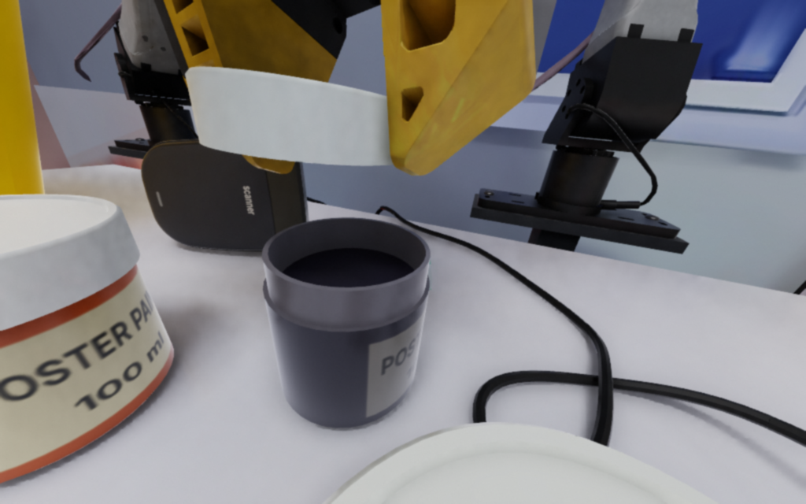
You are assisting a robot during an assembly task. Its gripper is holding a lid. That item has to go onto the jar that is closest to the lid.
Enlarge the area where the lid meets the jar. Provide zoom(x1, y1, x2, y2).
zoom(180, 30, 530, 380)
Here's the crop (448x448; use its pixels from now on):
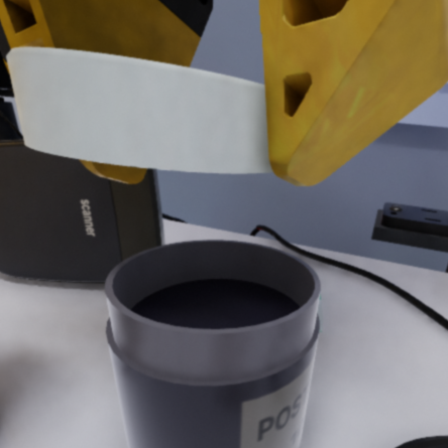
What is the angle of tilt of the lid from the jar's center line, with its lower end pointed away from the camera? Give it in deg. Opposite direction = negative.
-1
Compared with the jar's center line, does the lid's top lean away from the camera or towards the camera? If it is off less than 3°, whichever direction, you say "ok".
ok
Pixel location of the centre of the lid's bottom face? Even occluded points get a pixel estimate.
(172, 156)
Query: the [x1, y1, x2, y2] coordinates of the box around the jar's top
[105, 239, 320, 332]
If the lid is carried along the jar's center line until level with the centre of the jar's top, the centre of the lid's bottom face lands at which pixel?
(178, 252)
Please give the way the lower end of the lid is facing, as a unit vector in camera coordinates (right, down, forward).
[-0.11, 0.90, 0.42]
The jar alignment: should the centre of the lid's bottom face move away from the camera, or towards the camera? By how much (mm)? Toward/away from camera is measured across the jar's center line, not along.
14 mm towards
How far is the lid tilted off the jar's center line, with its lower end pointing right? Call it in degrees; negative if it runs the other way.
-1
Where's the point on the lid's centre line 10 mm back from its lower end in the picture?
(170, 108)
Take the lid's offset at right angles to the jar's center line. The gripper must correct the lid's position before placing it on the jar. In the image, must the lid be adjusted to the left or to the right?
To the right
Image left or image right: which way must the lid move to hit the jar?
Image right
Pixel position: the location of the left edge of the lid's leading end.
(36, 143)
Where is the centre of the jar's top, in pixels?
(219, 273)
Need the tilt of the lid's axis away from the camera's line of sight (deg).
85
